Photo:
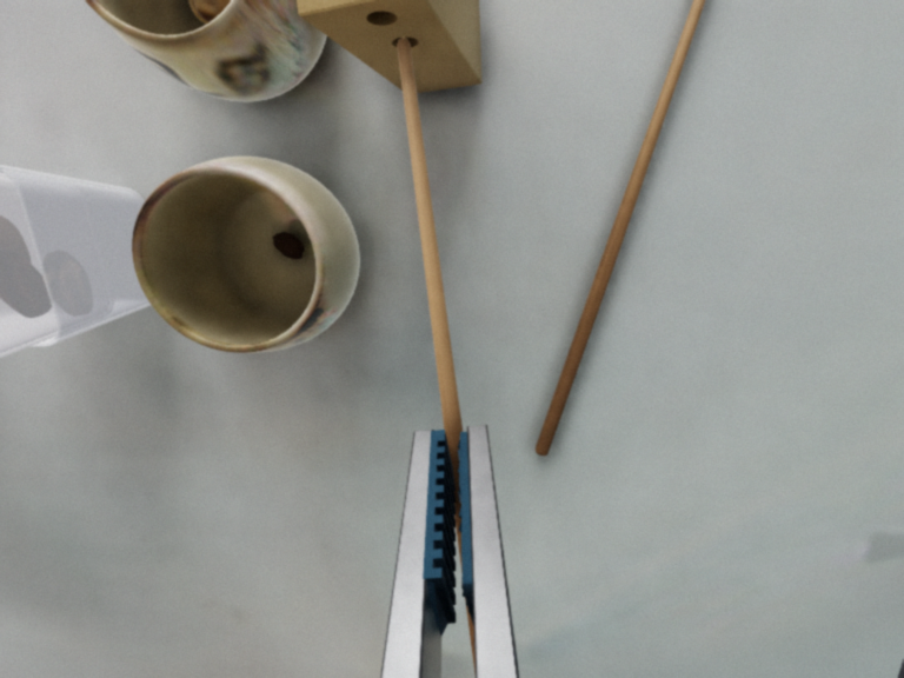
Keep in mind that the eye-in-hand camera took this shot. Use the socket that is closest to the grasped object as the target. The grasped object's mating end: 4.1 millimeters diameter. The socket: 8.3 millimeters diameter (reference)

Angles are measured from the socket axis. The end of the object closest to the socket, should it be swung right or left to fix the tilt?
It should be swung right.
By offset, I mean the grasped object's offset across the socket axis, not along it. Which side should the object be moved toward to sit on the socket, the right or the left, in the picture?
left
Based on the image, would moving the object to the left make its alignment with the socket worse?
No
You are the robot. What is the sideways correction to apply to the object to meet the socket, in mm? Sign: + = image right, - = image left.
-5 mm
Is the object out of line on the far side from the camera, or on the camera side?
On the far side from the camera, 2 mm.
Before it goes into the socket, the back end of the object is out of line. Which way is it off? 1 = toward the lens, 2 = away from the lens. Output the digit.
1
